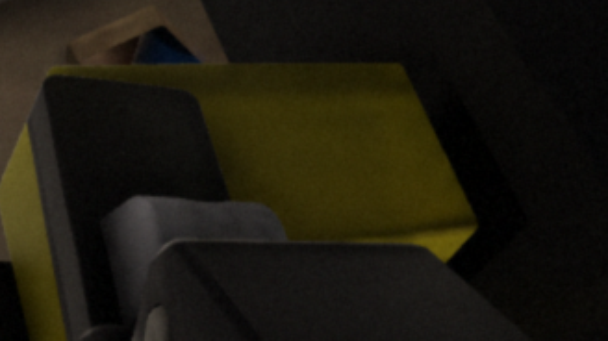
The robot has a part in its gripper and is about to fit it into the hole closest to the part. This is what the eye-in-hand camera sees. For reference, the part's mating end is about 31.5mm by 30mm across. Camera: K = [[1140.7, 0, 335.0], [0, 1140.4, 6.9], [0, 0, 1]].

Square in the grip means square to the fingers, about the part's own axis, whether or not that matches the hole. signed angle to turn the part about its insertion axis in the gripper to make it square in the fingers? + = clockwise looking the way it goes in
-8°
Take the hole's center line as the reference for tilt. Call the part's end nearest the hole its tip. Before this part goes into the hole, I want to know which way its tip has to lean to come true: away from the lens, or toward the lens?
Away from the lens
